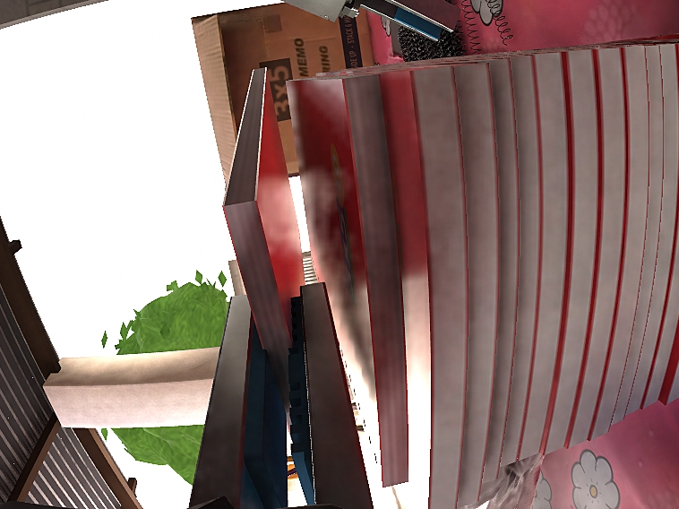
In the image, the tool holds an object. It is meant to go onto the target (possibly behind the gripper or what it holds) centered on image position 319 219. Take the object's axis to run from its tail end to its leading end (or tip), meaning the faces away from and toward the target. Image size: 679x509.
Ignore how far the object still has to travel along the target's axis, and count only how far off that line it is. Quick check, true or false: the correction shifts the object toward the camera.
True

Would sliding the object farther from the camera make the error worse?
Yes

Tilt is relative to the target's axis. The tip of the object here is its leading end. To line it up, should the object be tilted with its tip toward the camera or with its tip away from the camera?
Tilt it 5° with its tip away from the camera.

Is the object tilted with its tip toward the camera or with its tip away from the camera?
It's tilted 5° with its tip toward the camera.

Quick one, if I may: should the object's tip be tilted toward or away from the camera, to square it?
Away
